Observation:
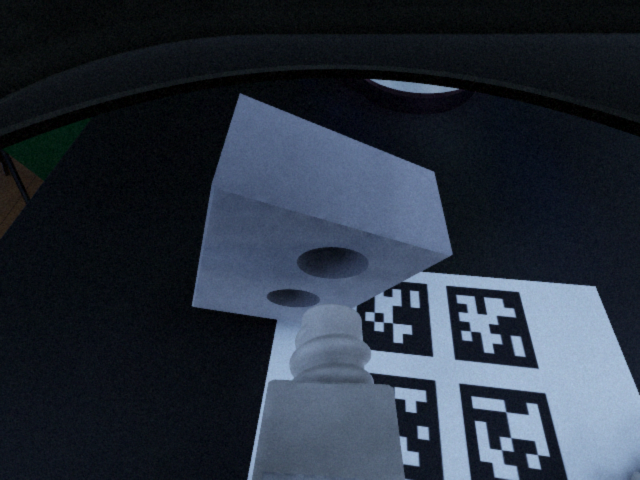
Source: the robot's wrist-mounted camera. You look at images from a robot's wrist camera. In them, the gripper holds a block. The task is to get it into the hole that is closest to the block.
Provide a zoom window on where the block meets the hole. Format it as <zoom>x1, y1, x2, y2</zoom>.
<zoom>190, 170, 500, 480</zoom>
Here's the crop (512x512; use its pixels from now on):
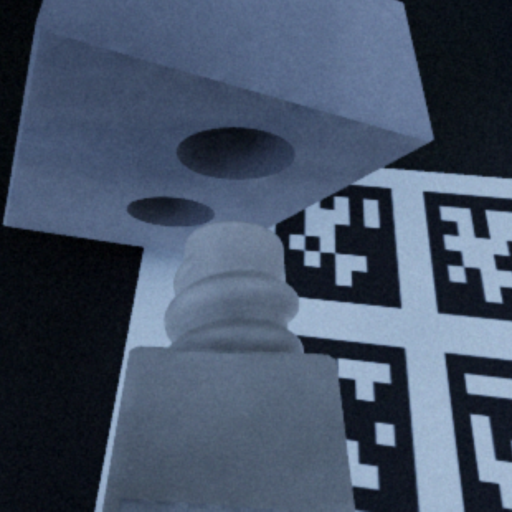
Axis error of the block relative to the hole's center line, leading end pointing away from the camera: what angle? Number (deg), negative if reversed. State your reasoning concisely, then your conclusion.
If it were straight, the block would be seen about 75° from end-on
It's seen about 60° from end-on
Its rear end leans 75 - 60 = 15° towards the camera, so its leading end points away from the camera
Answer: 15
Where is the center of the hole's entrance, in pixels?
(235, 156)
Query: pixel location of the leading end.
(234, 246)
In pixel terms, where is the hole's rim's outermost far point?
(234, 179)
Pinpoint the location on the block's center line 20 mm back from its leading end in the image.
(231, 348)
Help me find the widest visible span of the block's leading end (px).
97
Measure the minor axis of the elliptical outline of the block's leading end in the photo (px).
51
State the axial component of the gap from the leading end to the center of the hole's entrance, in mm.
20.1
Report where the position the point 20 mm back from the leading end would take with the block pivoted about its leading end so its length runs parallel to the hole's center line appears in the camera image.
(231, 355)
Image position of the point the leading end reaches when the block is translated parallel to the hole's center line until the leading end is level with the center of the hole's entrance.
(235, 157)
